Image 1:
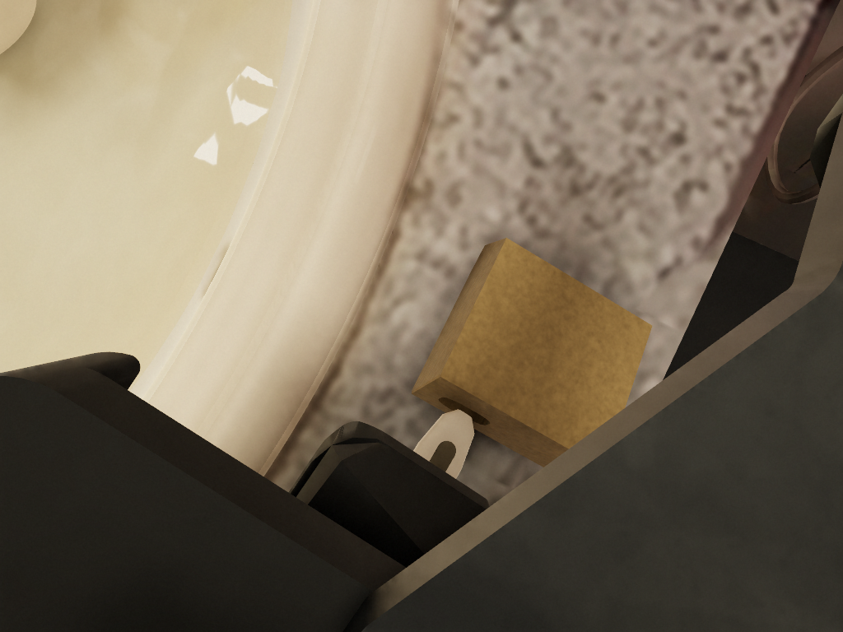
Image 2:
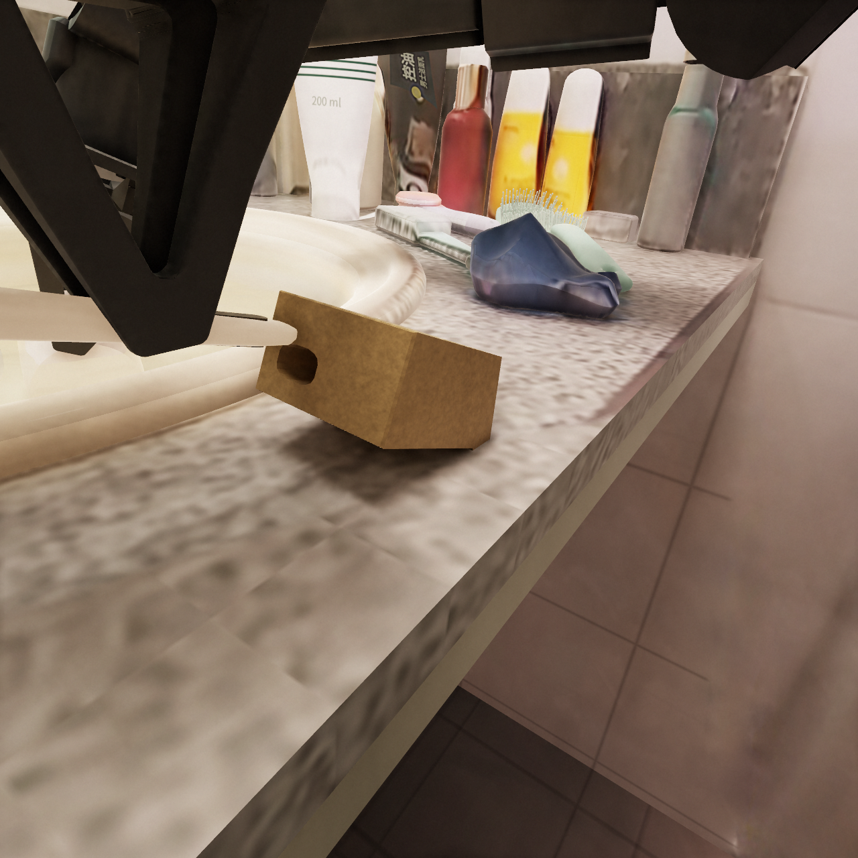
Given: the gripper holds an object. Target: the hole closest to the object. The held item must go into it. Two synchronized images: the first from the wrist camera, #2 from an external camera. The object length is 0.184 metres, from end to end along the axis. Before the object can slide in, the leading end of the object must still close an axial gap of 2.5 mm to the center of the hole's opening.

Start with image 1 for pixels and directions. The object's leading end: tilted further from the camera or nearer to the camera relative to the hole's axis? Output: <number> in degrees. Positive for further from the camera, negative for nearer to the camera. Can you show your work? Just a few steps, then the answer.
Leading end at [464, 413]
10 mm back along its center line: [443, 448]
If it were straight, that would be at [448, 450]
The difference has a component of 0.9 px further from the camera
At about 0.81 px/mm, that's 0.9 / 0.81 = 1.1 mm
Its back end leans asin(1.1 / 10) = 6° that way, so its leading end points nearer to the camera
Final answer: -6
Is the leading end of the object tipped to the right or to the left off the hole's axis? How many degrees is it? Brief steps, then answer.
Leading end at [464, 413]
10 mm back along its center line: [443, 448]
If it were straight, that would be at [448, 450]
The difference has a component of 4.4 px to the left
At about 4.16 px/mm, that's 4.4 / 4.16 = 1.1 mm
Its back end leans asin(1.1 / 10) = 6° that way, so its leading end points to the right
Final answer: Right, 6°
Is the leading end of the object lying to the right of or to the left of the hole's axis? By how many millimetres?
Right, 0.4 mm
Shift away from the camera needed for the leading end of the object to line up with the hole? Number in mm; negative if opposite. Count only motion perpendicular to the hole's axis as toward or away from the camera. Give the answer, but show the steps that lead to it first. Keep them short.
Image 1: leading end at [464, 413], hole at [464, 411]
Image 2: leading end at [292, 333], hole at [296, 363]
Let g be the gap along the axis, d the offset away from image 1's camera, and s the offset to the right in image 1
s ≈ 0.4 mm
In image 1 it looks 0.5 mm out along the axis: 0.96 g + 0.26 d = 0.5
In image 2 it looks -7.3 mm across the axis (down is positive): 1.0 d - 0.1 s = -7.3
Solving: g = 2.5 mm, d = -7.3 mm
Final answer: 7.3
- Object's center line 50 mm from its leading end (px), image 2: [63, 318]
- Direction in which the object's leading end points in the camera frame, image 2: [0.64, -0.08, 0.76]
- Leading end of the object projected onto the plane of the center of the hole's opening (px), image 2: [299, 334]
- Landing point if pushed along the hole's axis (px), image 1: [468, 405]
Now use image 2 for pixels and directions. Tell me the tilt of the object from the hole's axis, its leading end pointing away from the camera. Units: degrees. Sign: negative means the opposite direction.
-5
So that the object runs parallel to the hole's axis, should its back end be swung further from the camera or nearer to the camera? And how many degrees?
Nearer, 5°
